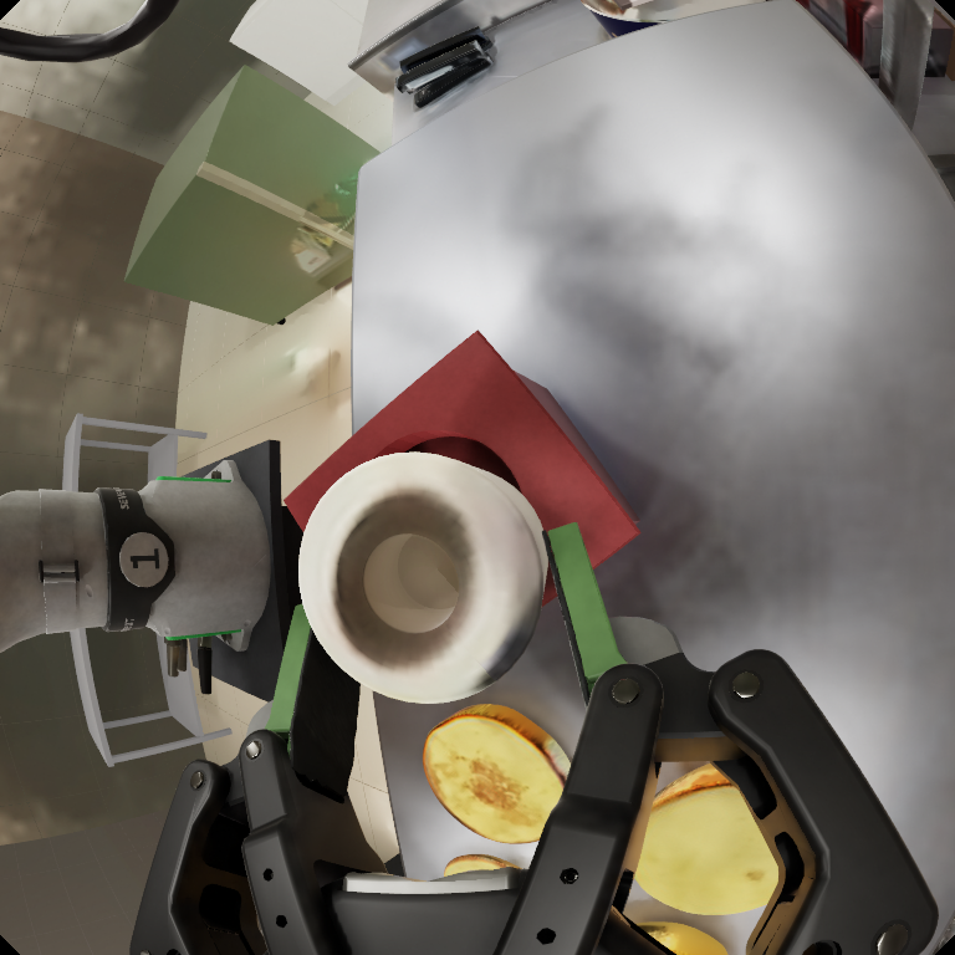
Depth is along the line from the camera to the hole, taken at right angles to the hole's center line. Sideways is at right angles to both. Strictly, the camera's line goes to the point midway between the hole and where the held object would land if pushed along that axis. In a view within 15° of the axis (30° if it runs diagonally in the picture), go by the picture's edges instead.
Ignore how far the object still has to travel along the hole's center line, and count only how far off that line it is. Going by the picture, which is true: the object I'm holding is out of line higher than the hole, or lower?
lower

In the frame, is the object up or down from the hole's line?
It's down from the line in the frame.

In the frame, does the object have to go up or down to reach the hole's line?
It has to go up in the frame.

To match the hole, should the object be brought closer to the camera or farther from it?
Farther

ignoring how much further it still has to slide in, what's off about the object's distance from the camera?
it's too close
